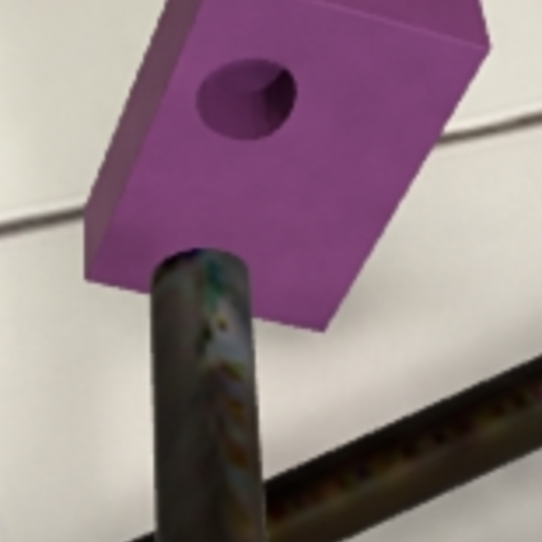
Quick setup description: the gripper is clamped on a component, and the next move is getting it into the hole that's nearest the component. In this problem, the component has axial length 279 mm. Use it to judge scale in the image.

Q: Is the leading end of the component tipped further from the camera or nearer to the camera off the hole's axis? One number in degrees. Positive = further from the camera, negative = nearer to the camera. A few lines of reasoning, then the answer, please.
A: Leading end at (201, 282)
30 mm back along its center line: (207, 418)
If it were straight, that would be at (209, 412)
The difference has a component of 6.3 px further from the camera
At about 3.92 px/mm, that's 6.3 / 3.92 = 1.6 mm
Its rear end leans asin(1.6 / 30) = 3° that way, so its leading end points nearer to the camera
Answer: -3
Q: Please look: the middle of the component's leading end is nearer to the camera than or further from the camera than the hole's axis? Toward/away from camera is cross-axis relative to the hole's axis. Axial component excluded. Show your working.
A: Leading end at (201, 282), hole at (248, 99)
Gap along the axis ≈ 35.4 mm
Pushed straight in, it lands at (193, 147)
Its miss has a component of 43.2 px further from the camera
Scale that way ≈ 4.24 px/mm
Offset = 43.2 / 4.24 = 10.2 mm
Answer: further
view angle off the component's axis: 48 degrees
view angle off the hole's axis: 39 degrees
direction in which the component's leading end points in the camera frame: [-0.04, -0.84, 0.55]
